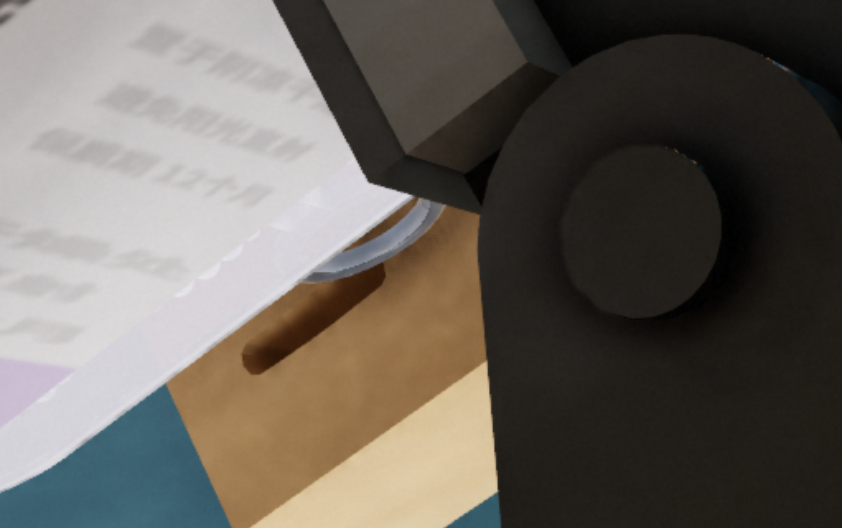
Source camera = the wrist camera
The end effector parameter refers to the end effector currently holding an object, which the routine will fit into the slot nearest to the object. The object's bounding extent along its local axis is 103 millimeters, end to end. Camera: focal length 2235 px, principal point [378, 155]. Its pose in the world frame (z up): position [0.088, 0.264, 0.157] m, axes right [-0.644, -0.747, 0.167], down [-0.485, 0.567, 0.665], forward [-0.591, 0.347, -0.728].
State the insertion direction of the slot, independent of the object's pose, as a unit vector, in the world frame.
[-0.90, 0.00, -0.43]
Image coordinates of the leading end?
[408, 237]
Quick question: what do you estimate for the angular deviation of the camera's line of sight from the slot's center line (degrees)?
33 deg
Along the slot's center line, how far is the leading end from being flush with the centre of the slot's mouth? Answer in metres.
0.0018 m
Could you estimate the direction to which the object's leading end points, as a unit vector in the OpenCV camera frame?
[0.51, 0.17, 0.84]
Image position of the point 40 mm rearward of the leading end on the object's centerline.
[36, 134]
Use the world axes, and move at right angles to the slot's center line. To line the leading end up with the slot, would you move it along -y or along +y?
+y
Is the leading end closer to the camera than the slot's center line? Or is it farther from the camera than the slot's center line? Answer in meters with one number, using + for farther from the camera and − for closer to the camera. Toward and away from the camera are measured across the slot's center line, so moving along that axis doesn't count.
-0.0076
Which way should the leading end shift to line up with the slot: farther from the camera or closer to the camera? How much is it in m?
Farther, 0.0076 m
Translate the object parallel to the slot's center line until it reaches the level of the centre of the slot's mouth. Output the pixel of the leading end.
[421, 240]
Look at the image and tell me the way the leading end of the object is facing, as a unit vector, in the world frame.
[-0.91, 0.01, -0.41]
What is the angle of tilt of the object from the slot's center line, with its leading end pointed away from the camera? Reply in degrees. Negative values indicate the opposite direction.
0
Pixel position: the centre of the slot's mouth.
[312, 315]
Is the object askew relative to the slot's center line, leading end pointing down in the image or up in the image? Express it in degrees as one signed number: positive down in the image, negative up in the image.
1
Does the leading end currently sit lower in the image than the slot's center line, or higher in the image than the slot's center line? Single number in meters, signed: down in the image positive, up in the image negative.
-0.0067
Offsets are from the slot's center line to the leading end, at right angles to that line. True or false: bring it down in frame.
True
